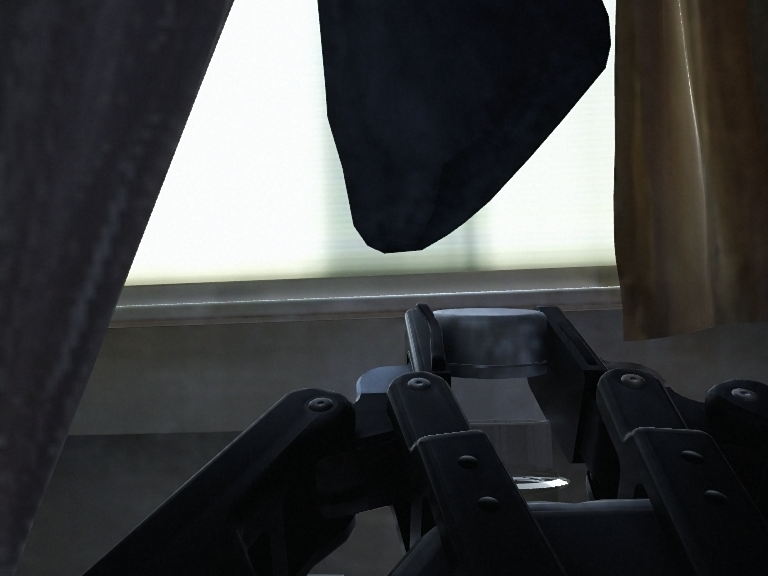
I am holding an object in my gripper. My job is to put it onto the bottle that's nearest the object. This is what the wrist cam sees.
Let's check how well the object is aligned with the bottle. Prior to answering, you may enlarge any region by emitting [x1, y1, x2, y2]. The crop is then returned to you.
[410, 280, 630, 500]
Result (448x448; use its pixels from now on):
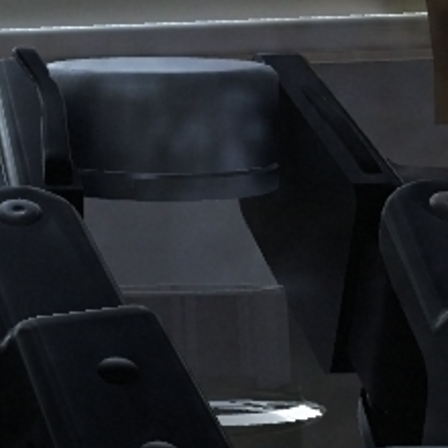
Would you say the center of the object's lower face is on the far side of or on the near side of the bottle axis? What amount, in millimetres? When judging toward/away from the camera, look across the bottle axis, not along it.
Can't tell exactly from this view: probably between 9 mm to the near side and 13 mm to the far side. A closer look or another angle would help.
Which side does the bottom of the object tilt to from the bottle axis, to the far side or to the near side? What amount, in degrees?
far side, 10 degrees
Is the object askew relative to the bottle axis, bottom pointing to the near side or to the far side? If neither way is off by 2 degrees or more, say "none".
far side
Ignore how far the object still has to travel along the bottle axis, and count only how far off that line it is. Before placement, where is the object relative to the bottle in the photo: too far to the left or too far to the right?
It's too far to the left.
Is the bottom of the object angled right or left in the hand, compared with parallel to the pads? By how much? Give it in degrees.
0 degrees
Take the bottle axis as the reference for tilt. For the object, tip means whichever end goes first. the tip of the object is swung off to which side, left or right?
left
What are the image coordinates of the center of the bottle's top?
[182, 287]
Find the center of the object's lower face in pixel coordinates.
[156, 182]
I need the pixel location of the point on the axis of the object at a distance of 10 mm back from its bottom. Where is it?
[156, 98]
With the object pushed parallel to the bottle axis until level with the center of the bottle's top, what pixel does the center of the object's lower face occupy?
[160, 286]
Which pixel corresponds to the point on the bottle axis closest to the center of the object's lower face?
[177, 181]
